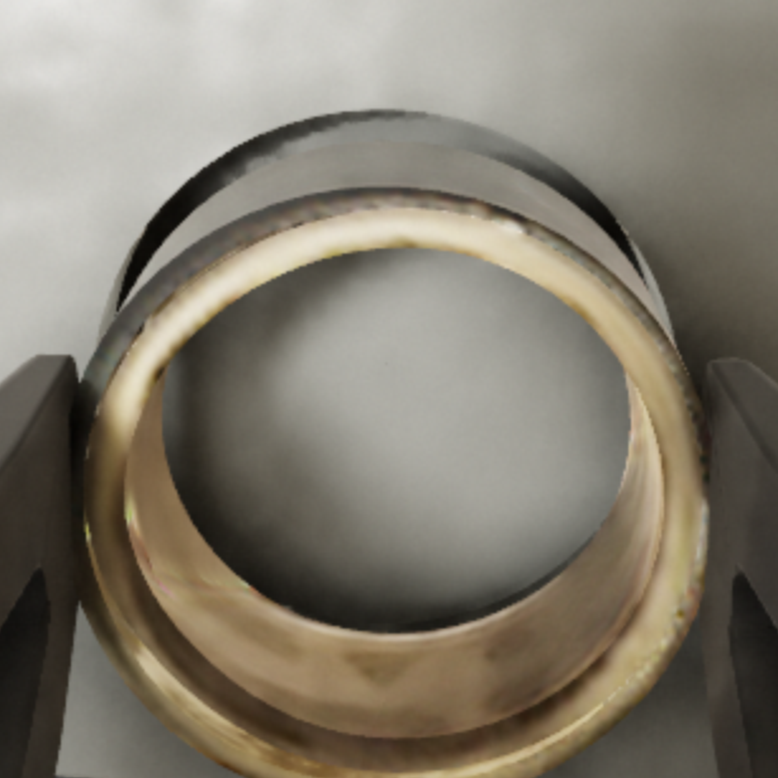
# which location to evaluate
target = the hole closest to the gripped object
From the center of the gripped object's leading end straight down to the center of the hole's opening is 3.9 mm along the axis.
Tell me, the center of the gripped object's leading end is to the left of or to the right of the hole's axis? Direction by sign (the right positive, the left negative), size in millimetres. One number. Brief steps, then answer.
Leading end at (392, 421), hole at (387, 398)
Gap along the axis ≈ 3.9 mm
Pushed straight in, it lands at (392, 406)
Its miss has a component of 4.5 px to the right
Scale that way ≈ 12.42 px/mm
Offset = 4.5 / 12.42 = 0.4 mm
Answer: 0.4
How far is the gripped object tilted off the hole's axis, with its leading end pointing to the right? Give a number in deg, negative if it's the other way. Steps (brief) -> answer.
Leading end at (392, 421)
10 mm back along its center line: (393, 470)
If it were straight, that would be at (394, 464)
The difference has a component of 1.7 px to the left
At about 13.84 px/mm, that's 1.7 / 13.84 = 0.1 mm
Its rear end leans asin(0.1 / 10) = 1° that way, so its leading end points to the right
Answer: 1
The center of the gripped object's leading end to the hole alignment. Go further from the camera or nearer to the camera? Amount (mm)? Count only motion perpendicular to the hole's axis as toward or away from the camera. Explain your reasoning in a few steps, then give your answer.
Leading end at (392, 421), hole at (387, 398)
Gap along the axis ≈ 3.9 mm
Pushed straight in, it lands at (392, 406)
Its miss has a component of 8.7 px further from the camera
Scale that way ≈ 12.07 px/mm
Offset = 8.7 / 12.07 = 0.7 mm
Answer: 0.7 mm nearer
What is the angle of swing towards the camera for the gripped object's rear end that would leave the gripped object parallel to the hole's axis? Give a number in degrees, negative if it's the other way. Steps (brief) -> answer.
Leading end at (392, 421)
10 mm back along its center line: (393, 470)
If it were straight, that would be at (394, 464)
The difference has a component of 6.0 px further from the camera
At about 13.38 px/mm, that's 6.0 / 13.38 = 0.4 mm
Its rear end leans asin(0.4 / 10) = 2° that way, so its leading end points nearer to the camera
Answer: 2
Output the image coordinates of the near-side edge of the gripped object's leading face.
(382, 135)
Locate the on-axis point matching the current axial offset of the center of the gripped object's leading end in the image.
(388, 412)
